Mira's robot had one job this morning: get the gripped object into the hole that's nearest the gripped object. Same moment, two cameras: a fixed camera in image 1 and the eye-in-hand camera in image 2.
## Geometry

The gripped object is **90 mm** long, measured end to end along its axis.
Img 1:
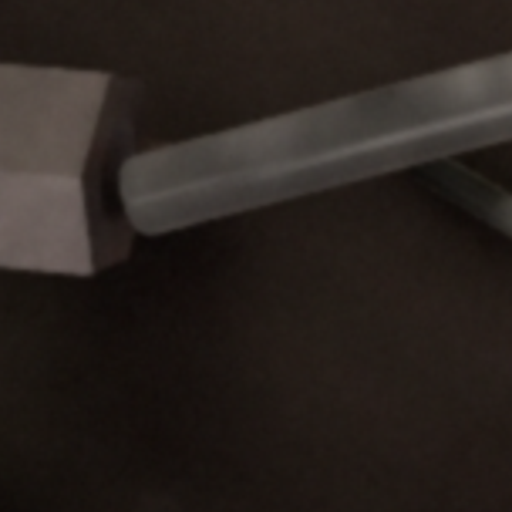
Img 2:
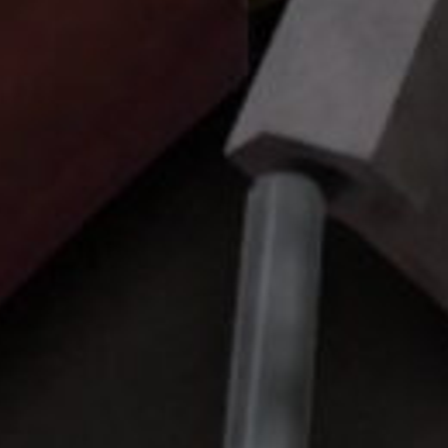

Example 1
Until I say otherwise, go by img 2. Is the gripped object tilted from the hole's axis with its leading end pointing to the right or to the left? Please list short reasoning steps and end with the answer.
Leading end at [286, 189]
20 mm back along its center line: [270, 391]
If it were straight, that would be at [205, 394]
The difference has a component of 58.3 px to the right
At about 12.21 px/mm, that's 58.3 / 12.21 = 4.8 mm
Its back end leans asin(4.8 / 20) = 14° that way, so its leading end points to the left
=> Left
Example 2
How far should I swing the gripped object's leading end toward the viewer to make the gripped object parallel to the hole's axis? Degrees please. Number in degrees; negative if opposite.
15
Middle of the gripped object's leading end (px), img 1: [132, 198]
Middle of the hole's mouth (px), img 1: [119, 171]
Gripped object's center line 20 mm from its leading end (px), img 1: [371, 133]
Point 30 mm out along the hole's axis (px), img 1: [485, 204]
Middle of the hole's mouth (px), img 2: [321, 182]
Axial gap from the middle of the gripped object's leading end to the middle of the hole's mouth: 1.8 mm
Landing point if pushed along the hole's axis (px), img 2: [293, 172]
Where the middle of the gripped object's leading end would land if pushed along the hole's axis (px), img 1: [110, 196]
